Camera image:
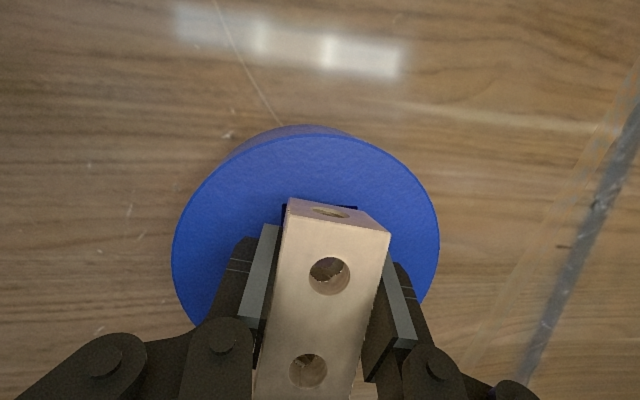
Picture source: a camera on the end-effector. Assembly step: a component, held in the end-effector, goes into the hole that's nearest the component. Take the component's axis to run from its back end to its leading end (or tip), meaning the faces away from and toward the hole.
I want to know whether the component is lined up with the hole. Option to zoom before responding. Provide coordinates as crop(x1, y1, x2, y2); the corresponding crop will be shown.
crop(140, 80, 460, 400)
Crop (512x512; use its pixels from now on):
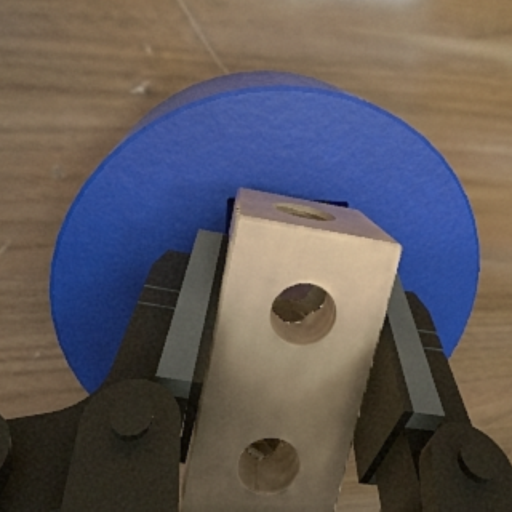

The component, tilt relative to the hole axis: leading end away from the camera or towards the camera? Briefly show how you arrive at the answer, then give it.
If it were straight, the component would be seen about 36° from end-on
It's seen about 26° from end-on
Its back end leans 36 - 26 = 10° towards the camera, so its leading end points away from the camera
So: away

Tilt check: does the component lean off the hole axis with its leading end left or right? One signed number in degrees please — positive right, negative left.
1

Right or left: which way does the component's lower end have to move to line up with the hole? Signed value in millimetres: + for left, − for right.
-2.1

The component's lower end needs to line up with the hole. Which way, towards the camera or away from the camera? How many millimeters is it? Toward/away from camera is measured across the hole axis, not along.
away, 7.4 mm

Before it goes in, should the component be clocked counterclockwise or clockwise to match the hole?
counterclockwise

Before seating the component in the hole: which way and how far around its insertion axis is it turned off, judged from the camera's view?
clockwise 8°

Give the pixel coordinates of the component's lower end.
[273, 318]

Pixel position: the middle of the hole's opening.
[279, 304]

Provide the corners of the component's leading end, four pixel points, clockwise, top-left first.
[238, 186], [359, 210], [305, 436], [191, 422]

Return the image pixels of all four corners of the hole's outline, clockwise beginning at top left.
[226, 197], [348, 201], [321, 391], [217, 395]

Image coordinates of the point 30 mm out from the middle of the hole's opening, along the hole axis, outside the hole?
[296, 380]

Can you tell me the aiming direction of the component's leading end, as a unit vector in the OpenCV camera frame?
[-0.10, -0.17, 0.98]

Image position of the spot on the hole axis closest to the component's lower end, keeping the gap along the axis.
[287, 341]

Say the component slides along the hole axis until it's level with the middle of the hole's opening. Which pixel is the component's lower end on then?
[267, 283]
